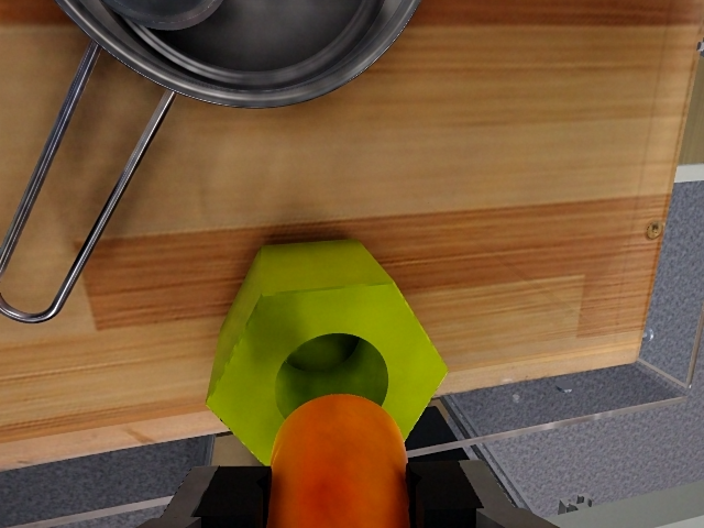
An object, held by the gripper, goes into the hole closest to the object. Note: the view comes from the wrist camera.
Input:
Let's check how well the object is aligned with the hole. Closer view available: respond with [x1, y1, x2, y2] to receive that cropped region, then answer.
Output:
[160, 188, 500, 528]
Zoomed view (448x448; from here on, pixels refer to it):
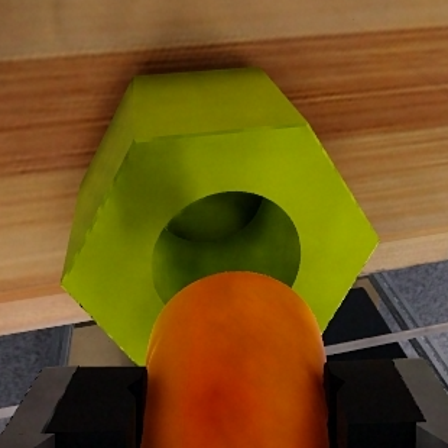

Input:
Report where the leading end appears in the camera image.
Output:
[237, 352]

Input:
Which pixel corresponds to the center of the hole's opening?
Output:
[229, 263]

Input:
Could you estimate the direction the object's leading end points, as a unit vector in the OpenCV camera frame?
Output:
[-0.04, -0.20, 0.98]

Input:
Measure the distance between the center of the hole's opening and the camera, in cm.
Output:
11.9 cm

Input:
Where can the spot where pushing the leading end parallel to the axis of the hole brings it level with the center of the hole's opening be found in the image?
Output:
[221, 286]

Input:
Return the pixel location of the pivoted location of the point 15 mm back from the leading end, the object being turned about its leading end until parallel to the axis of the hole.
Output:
[255, 424]

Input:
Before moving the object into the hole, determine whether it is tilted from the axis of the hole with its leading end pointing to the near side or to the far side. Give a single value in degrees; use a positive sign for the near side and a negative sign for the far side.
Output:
-9

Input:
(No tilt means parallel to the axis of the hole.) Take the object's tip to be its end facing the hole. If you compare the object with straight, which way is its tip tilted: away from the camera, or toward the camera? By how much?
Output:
Away from the camera, 9 degrees

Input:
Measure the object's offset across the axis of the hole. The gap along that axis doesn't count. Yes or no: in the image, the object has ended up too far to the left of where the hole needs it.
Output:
Yes

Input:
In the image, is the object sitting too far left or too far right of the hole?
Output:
Left

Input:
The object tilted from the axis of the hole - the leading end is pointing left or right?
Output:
Right

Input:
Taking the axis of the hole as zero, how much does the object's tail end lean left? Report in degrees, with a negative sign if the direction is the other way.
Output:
8

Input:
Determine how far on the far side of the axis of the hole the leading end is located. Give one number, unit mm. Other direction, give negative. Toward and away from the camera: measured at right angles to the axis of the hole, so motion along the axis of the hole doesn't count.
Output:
5.0

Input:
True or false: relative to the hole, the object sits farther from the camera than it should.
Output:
True
